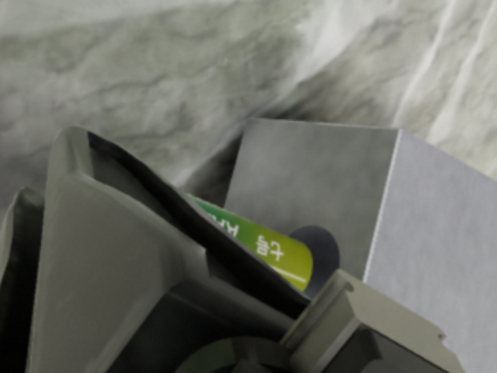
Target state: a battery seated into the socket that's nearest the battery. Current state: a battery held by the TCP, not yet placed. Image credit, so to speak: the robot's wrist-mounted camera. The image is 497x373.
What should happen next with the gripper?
Swing the battery's rear end 9° toward the viewer, pivoting on its leading end. Shift the battery 0.0018 m toward the top of the picture. Then guide it straight in.
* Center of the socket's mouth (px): (306, 265)
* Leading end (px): (292, 272)
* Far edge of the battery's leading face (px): (273, 265)
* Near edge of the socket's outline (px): (337, 276)
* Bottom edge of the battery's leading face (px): (281, 302)
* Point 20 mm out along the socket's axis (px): (226, 236)
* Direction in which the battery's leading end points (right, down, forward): [0.76, 0.37, 0.54]
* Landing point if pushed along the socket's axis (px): (302, 276)
